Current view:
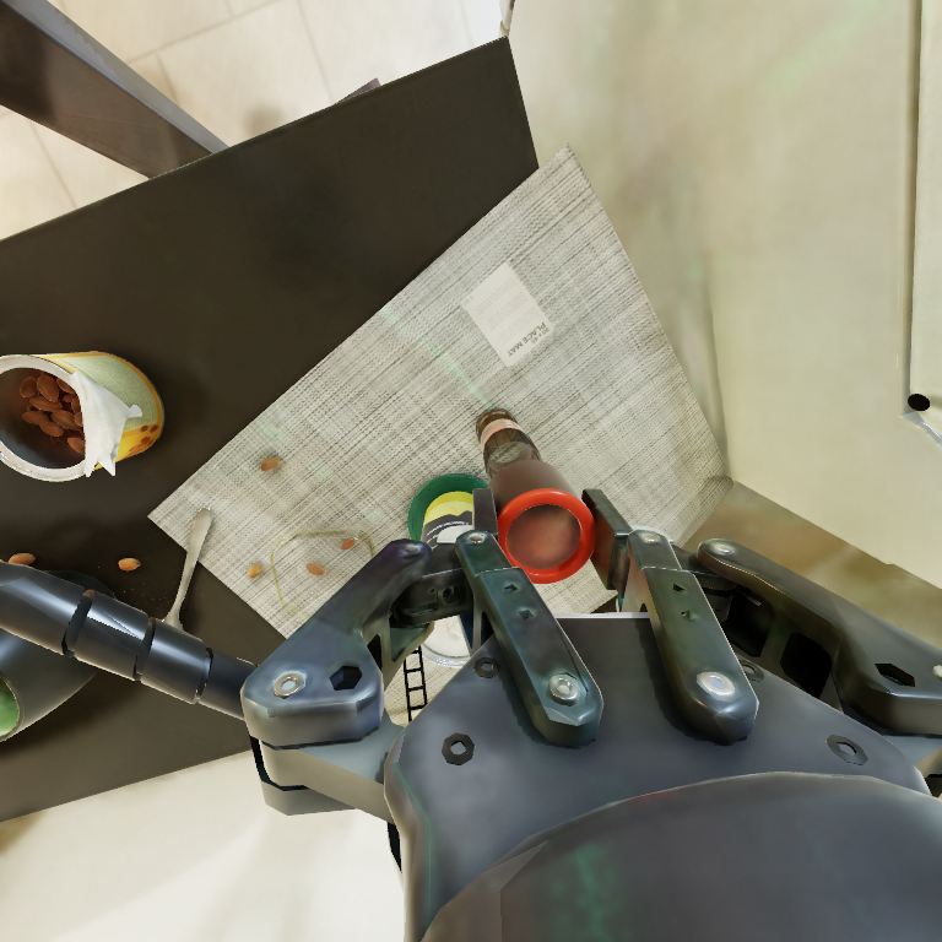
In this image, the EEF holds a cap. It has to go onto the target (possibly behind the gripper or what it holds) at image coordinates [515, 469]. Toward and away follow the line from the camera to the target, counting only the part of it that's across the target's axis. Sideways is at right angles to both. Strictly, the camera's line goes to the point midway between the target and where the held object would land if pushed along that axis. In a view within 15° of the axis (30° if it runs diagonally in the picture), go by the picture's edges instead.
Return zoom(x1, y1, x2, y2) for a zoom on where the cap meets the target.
zoom(450, 380, 610, 540)
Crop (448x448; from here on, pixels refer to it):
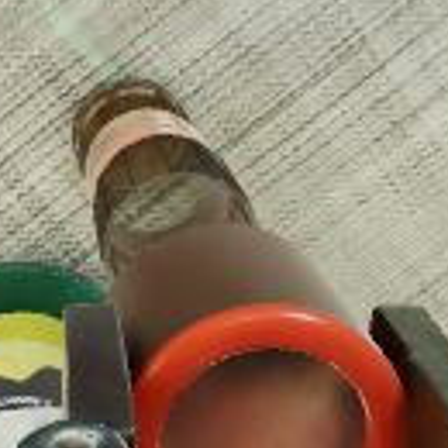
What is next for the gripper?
Move the cap 0.43 cm away from the camera. Then push it straight on.
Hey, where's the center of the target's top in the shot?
[182, 250]
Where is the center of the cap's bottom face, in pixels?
[218, 341]
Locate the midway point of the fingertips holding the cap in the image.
[234, 364]
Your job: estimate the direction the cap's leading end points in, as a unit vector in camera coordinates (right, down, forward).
[-0.01, -0.32, 0.95]
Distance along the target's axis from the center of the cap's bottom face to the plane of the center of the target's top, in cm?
5.72 cm
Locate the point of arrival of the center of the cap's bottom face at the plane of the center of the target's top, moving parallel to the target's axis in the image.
[175, 231]
